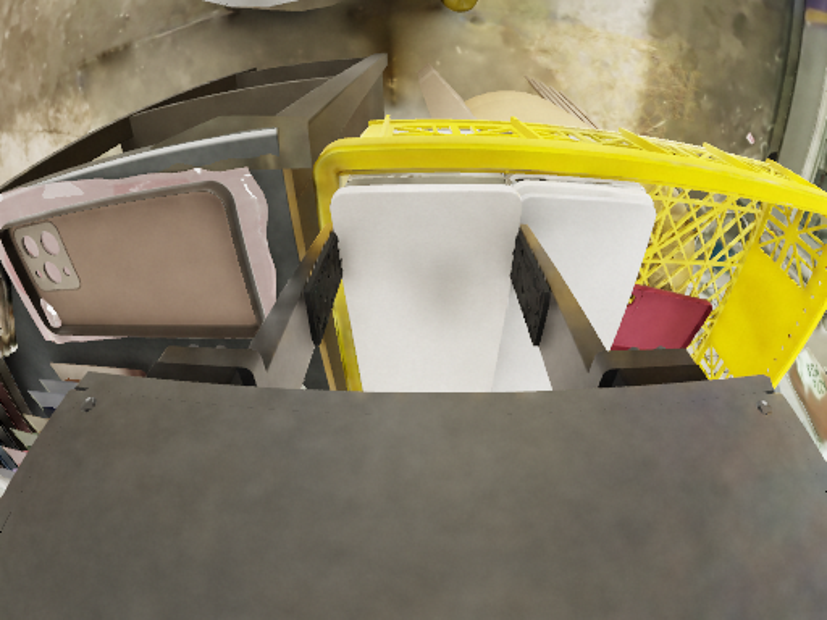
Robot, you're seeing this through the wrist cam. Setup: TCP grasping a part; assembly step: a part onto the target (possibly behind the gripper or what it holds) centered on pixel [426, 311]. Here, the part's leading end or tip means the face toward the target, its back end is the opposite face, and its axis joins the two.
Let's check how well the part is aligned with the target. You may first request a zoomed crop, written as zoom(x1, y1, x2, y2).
zoom(100, 50, 580, 530)
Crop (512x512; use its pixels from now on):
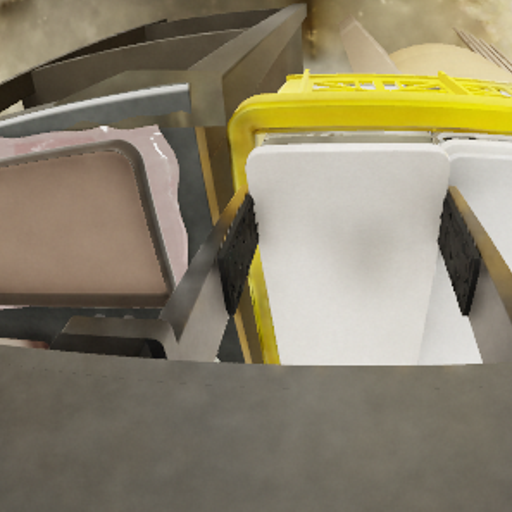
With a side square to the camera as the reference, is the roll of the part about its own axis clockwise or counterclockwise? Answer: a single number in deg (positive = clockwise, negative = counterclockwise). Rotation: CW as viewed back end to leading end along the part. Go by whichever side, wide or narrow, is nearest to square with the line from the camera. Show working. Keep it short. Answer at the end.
Across its leading end, its midline runs from (270, 299) to (426, 299)
Square to the camera, that would run from (270, 299) to (426, 299)
So it's rolled about 0°
So: 0
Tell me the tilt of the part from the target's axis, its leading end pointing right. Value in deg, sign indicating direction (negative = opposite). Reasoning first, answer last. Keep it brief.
Leading end at (348, 299)
10 mm back along its center line: (348, 315)
If it were straight, that would be at (349, 314)
The difference has a component of 0.7 px left
At about 2.22 px/mm, that's 0.7 / 2.22 = 0.3 mm
Its back end leans asin(0.3 / 10) = 2° that way, so its leading end points right
So: 2
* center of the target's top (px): (348, 279)
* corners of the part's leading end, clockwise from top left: (244, 145), (449, 143), (409, 389), (288, 389)
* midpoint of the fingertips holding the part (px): (348, 211)
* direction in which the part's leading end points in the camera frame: [0.02, -0.68, 0.73]
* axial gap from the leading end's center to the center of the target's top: 16.9 mm
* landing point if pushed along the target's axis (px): (347, 277)
